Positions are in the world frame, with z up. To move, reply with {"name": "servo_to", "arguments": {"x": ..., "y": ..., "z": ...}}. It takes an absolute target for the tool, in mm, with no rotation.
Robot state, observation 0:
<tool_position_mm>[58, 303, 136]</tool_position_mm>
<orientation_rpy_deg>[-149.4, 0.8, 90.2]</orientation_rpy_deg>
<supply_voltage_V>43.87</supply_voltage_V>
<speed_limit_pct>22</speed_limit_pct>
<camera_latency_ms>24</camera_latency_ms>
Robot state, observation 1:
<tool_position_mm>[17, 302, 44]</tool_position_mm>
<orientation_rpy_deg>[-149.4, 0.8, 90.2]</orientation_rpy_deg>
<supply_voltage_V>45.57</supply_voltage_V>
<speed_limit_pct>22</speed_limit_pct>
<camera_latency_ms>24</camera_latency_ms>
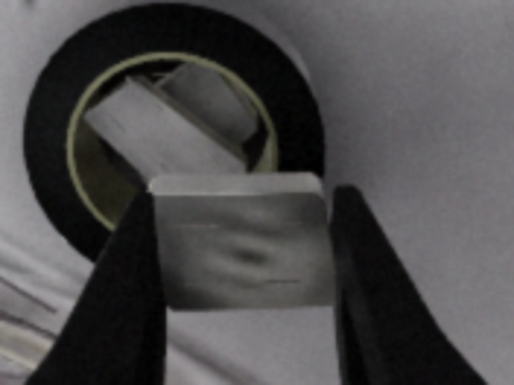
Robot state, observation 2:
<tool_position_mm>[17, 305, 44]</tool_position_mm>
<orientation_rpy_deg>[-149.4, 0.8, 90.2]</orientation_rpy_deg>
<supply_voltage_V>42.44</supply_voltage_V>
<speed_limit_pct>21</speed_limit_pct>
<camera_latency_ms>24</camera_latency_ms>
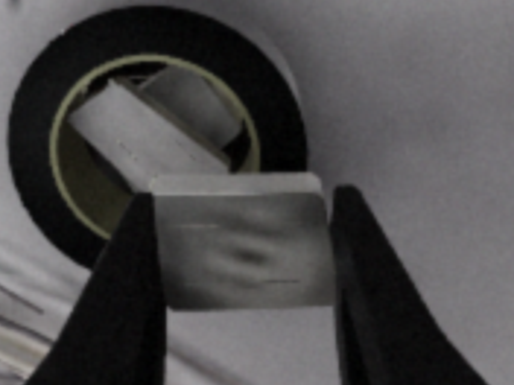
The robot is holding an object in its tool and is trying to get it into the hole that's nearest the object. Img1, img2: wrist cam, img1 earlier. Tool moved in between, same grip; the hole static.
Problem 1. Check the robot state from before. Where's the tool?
[17, 305, 44]
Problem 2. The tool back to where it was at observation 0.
{"name": "servo_to", "arguments": {"x": 58, "y": 303, "z": 136}}
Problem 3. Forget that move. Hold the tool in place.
{"name": "servo_to", "arguments": {"x": 17, "y": 305, "z": 44}}
